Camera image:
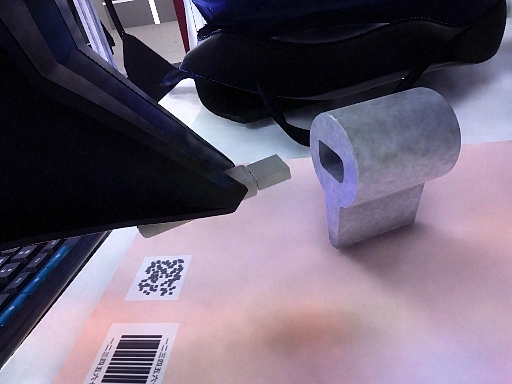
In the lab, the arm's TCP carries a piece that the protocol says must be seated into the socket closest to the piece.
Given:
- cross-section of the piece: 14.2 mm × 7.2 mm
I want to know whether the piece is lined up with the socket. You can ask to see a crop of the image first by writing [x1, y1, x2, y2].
[230, 70, 380, 220]
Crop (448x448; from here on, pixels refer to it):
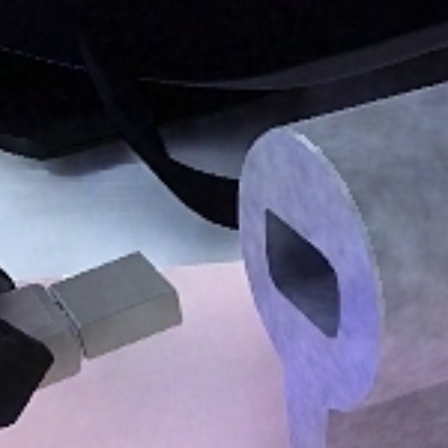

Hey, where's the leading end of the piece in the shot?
[161, 285]

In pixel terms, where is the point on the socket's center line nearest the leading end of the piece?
[176, 311]

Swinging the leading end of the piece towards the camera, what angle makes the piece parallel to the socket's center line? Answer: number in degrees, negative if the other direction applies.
-2

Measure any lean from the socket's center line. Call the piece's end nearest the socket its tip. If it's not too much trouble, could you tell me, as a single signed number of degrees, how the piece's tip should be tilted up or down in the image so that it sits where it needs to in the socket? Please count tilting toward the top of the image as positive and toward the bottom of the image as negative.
-5°

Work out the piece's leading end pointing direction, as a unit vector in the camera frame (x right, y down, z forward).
[0.92, -0.37, 0.14]

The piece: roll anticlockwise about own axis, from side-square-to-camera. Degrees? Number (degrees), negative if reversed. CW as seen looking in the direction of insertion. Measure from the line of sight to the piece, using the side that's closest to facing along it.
-31

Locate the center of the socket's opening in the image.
[300, 274]

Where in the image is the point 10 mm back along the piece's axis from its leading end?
[82, 316]

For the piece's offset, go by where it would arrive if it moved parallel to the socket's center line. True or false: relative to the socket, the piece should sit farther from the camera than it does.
False

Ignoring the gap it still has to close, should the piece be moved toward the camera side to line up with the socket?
Yes

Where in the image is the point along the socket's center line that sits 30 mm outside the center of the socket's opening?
[56, 347]

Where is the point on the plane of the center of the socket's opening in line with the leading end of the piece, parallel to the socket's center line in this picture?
[283, 249]

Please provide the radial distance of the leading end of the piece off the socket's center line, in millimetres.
4.4
